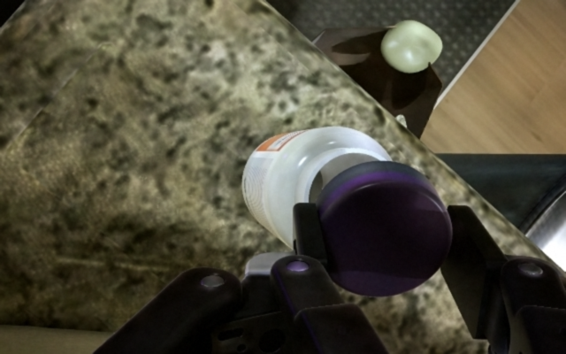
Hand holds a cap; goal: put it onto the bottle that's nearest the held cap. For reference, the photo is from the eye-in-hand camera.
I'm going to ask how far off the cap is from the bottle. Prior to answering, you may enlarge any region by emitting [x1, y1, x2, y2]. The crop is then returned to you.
[270, 120, 490, 340]
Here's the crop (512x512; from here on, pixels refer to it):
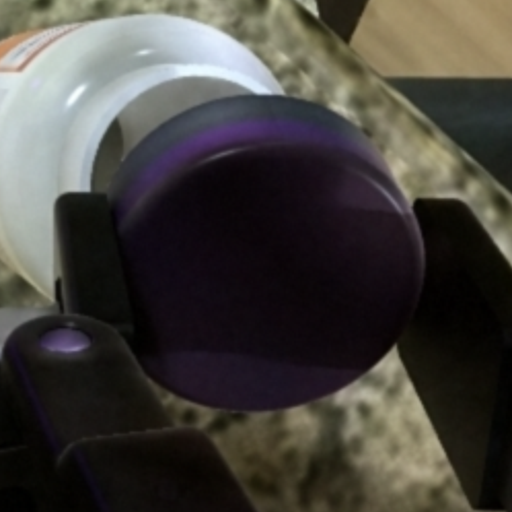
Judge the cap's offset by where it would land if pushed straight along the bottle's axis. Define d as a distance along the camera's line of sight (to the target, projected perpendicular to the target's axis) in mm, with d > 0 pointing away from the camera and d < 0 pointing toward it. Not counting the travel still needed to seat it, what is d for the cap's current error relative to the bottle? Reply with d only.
3.4
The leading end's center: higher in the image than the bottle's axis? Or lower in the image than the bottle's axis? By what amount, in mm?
Lower, 3.7 mm
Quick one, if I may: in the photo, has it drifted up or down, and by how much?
Down, 3.7 mm
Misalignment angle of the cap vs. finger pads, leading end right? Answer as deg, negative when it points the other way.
-1
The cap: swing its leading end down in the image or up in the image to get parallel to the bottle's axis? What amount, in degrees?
Down, 25 degrees
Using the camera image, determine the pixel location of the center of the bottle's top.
[198, 186]
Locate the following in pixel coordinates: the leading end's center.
[246, 230]
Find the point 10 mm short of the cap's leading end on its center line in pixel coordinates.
[260, 271]
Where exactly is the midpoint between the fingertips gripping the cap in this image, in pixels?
[249, 261]
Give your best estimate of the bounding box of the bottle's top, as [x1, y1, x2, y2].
[81, 65, 312, 307]
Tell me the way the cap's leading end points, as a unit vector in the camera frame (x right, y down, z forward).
[-0.02, -0.44, 0.90]
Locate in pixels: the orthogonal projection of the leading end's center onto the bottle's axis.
[230, 195]
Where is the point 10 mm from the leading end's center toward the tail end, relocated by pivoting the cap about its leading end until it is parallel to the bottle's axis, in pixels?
[275, 239]
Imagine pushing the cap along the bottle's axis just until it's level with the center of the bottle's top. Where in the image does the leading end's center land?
[212, 219]
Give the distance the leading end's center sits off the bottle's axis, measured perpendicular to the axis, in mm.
5.1 mm
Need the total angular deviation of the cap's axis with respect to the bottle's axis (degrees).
26 degrees
